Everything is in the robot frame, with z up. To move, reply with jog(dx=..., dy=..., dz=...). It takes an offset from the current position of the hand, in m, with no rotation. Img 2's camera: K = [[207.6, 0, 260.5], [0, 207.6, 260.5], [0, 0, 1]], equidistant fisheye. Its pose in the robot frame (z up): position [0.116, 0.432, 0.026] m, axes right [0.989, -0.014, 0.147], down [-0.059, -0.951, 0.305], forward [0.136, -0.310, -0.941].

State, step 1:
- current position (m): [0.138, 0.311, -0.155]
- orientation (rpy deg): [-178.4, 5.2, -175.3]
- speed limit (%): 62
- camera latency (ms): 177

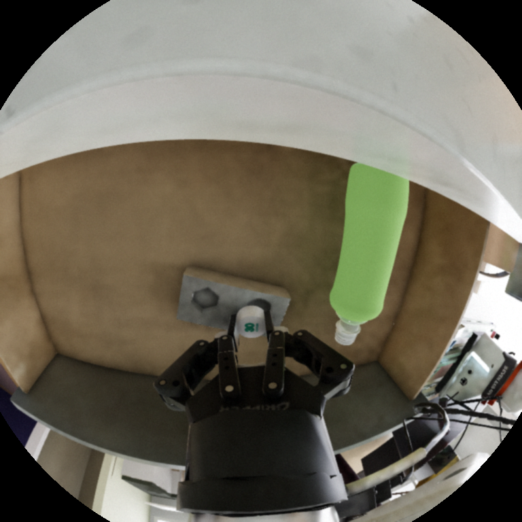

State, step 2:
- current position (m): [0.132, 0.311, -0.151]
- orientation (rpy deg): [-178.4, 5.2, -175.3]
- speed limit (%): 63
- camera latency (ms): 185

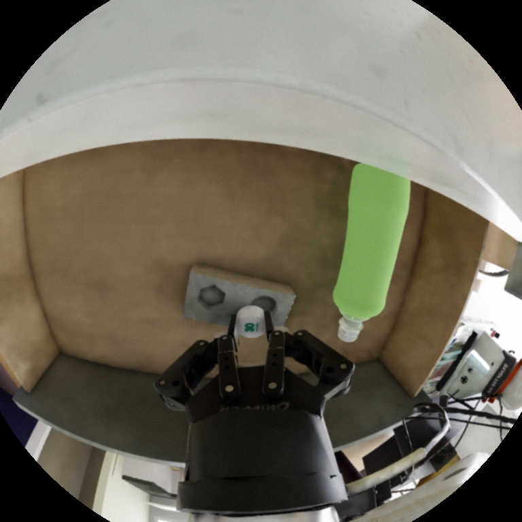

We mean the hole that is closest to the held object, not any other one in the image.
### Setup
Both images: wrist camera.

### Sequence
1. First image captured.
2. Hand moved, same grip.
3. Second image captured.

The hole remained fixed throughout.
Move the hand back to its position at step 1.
jog(dx=0.006, dy=0.000, dz=-0.004)
